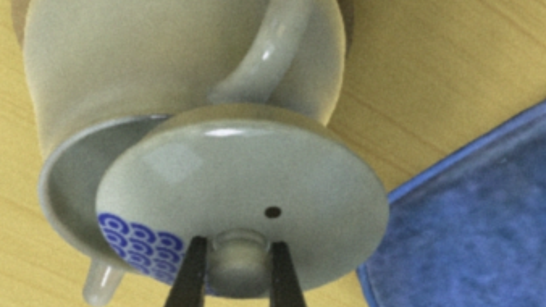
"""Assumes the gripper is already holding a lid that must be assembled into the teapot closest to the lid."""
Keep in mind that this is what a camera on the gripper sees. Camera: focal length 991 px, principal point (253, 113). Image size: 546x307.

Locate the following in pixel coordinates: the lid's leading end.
(243, 178)

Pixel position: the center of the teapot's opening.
(171, 205)

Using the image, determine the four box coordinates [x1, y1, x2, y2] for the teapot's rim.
[47, 122, 295, 275]

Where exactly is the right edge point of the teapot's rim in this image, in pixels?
(295, 213)

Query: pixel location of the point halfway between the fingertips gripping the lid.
(239, 291)

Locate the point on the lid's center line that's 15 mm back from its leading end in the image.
(241, 232)

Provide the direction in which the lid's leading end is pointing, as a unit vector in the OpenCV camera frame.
[0.02, -0.74, 0.68]

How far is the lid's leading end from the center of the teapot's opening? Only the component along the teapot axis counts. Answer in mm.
0.9 mm

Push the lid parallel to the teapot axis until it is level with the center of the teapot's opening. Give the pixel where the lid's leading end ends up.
(243, 175)

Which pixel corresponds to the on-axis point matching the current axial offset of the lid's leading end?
(171, 208)

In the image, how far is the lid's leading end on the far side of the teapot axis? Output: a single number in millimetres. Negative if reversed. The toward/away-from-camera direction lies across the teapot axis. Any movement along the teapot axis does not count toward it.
-12.8

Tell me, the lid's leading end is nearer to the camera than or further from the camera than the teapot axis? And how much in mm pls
12.8 mm nearer

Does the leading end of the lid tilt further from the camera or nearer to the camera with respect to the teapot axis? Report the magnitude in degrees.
0°
